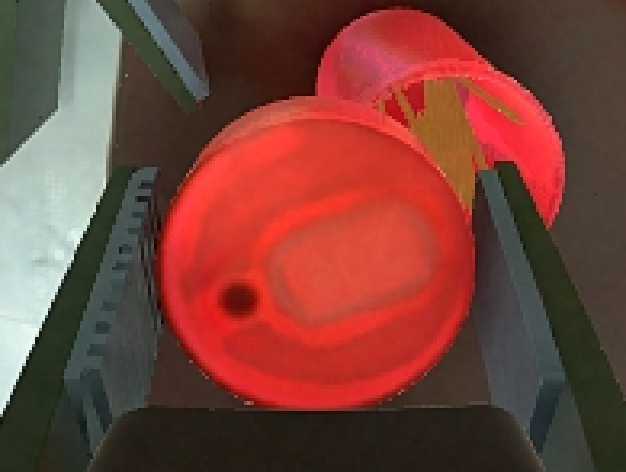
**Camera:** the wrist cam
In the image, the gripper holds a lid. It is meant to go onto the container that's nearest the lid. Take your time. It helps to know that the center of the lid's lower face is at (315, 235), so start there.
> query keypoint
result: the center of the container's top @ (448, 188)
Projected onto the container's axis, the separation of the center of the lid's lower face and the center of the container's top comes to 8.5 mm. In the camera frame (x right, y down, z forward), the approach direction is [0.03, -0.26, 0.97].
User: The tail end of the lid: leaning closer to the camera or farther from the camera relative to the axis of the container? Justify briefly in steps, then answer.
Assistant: If it were straight, the lid would be seen about 26° from end-on
It's seen about 17° from end-on
Its tail end leans 26 - 17 = 9° closer to the camera, so its leading end points farther from the camera
Answer: Closer
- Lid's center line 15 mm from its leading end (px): (315, 262)
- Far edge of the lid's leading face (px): (351, 356)
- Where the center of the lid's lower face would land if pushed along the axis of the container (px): (313, 216)
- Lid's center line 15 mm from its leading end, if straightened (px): (317, 274)
